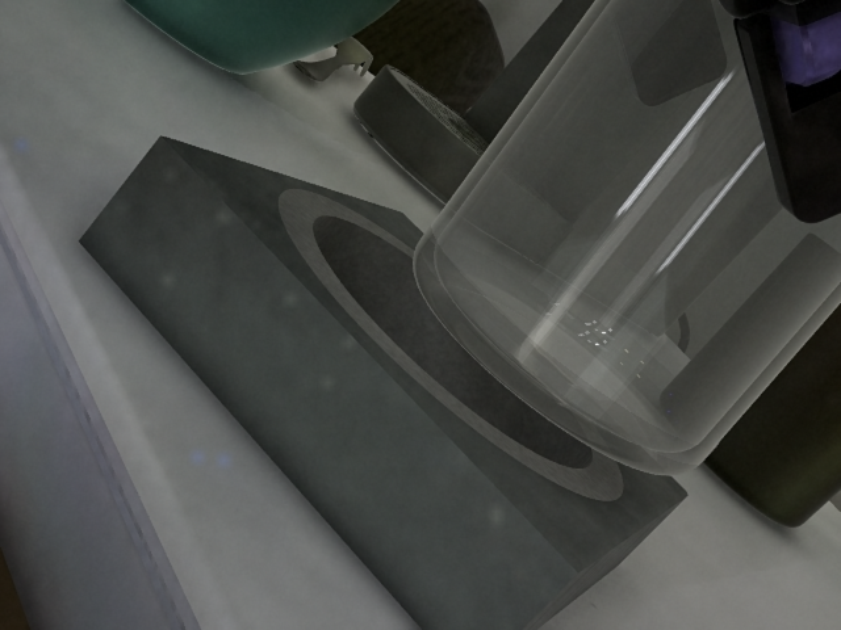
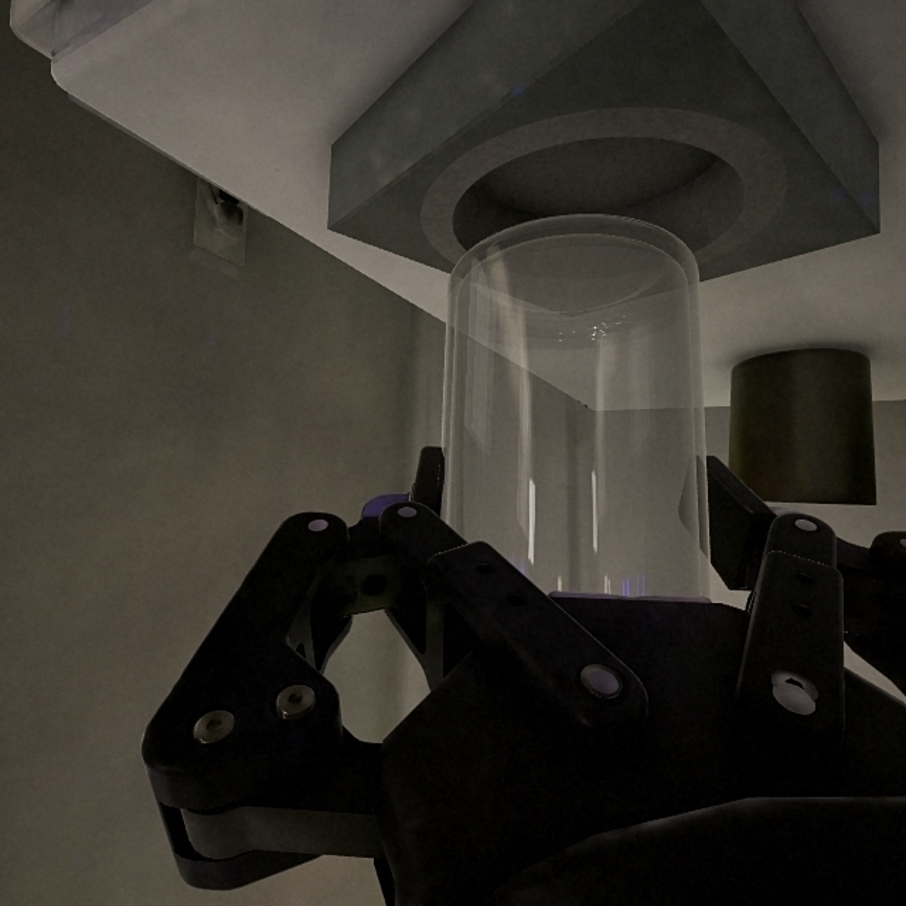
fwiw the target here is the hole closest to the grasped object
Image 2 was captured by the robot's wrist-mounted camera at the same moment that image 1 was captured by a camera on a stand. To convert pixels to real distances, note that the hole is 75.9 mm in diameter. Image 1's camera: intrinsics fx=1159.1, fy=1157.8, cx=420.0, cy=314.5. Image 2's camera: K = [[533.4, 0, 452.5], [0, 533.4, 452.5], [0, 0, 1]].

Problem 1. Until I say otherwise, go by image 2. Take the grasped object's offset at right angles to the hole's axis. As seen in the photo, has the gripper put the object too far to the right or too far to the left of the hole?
It has put it too far to the left.

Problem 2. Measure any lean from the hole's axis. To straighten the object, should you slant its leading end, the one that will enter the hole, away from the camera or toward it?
toward

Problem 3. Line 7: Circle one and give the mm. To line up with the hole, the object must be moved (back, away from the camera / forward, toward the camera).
Forward, toward the camera, 18.3 mm

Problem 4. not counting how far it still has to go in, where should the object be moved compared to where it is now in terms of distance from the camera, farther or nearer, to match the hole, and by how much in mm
nearer, 18.3 mm
